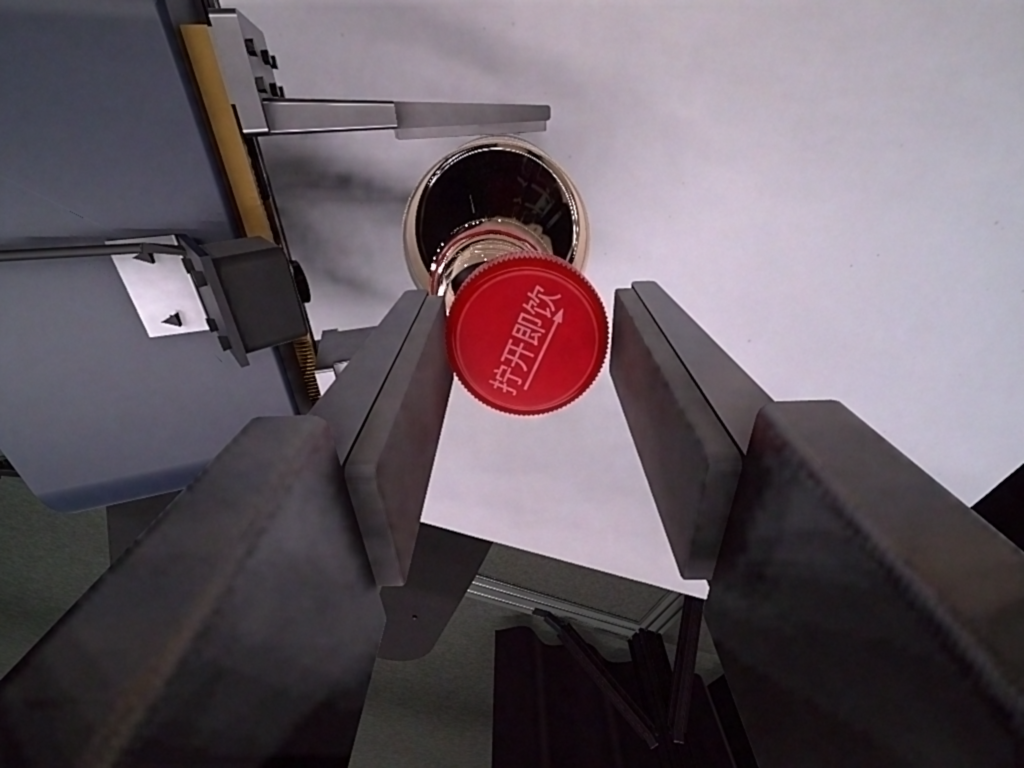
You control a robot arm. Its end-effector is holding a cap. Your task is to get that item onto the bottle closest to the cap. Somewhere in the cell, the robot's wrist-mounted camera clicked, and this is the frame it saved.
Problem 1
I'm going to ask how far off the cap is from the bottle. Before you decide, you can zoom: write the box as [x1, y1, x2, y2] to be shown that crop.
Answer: [320, 160, 650, 490]
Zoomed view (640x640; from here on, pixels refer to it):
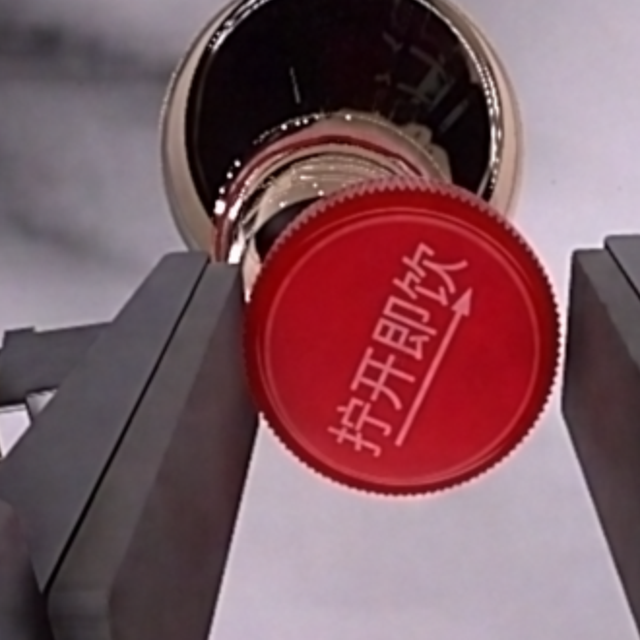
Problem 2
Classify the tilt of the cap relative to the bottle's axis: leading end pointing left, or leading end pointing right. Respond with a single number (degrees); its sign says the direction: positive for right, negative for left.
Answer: 1.3
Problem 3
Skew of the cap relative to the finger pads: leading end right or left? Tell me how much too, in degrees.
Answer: Left, 0.3 degrees
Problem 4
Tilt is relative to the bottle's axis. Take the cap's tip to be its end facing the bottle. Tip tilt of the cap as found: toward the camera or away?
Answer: As found, the tip is tilted 10.1° away from the camera.
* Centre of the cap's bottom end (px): (399, 324)
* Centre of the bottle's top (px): (332, 290)
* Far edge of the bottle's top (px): (334, 388)
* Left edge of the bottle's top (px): (222, 290)
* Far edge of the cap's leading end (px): (397, 458)
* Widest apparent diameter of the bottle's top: 219 px
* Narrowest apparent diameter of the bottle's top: 205 px
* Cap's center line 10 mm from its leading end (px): (401, 348)
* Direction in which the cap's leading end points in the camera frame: [0.01, -0.34, 0.94]
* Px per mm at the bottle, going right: 8.7
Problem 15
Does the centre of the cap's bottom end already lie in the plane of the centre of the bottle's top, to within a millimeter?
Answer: No
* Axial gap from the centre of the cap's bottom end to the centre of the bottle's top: 11.7 mm
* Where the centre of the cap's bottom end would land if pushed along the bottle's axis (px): (396, 284)
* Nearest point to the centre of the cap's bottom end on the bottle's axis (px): (328, 331)
